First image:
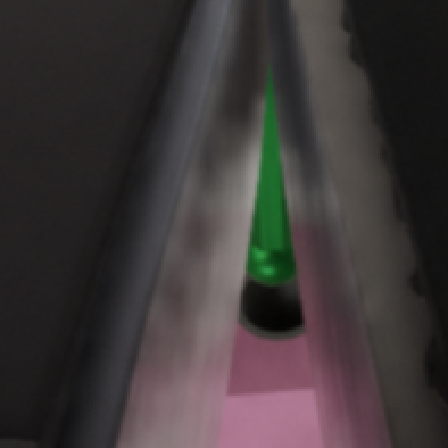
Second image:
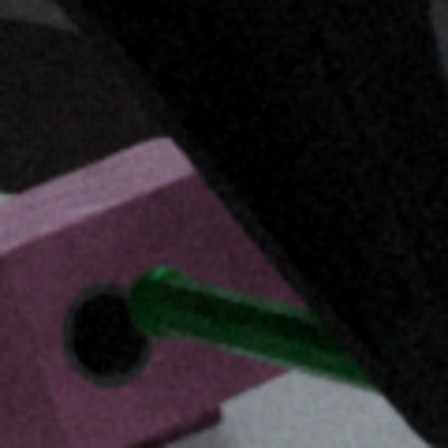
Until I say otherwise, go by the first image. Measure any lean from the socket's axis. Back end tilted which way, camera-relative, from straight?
Away from the camera.
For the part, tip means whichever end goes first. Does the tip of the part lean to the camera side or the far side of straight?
It leans to the camera side, by 10°.
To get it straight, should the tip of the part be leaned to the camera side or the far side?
Lean it 10° to the far side.
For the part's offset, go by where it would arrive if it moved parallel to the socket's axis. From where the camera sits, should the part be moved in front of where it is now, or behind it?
behind
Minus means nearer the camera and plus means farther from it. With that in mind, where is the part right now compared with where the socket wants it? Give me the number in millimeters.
-2.8 mm
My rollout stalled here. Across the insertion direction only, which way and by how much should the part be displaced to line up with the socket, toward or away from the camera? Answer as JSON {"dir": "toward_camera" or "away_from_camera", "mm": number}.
{"dir": "away_from_camera", "mm": 2.8}
